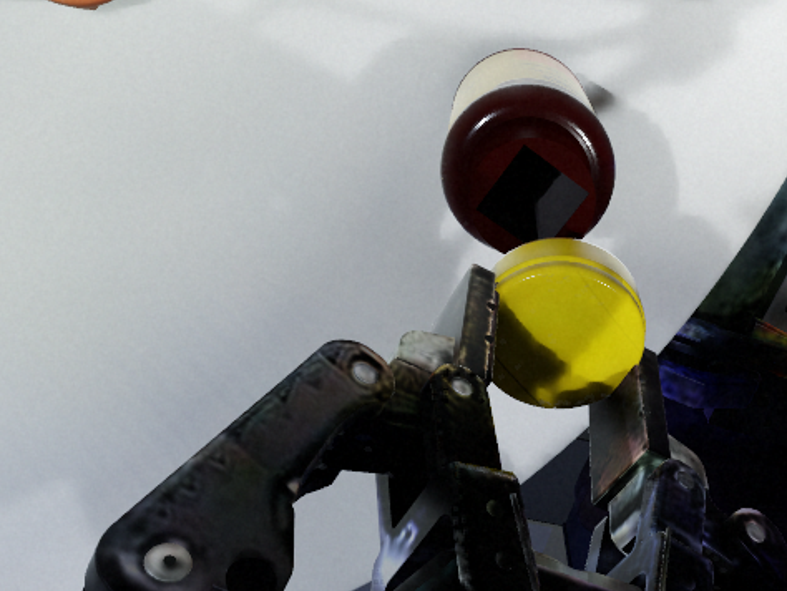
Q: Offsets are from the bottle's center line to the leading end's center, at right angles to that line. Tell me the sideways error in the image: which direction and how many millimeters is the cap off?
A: Right, 2.3 mm

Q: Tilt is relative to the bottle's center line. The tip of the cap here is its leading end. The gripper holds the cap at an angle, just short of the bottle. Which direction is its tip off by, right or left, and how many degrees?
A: Right, 4 degrees

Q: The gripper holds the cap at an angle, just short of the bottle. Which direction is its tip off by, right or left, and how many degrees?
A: Right, 4 degrees

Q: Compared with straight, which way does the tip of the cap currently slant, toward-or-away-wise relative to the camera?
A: Toward the camera

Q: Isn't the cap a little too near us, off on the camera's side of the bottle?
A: No
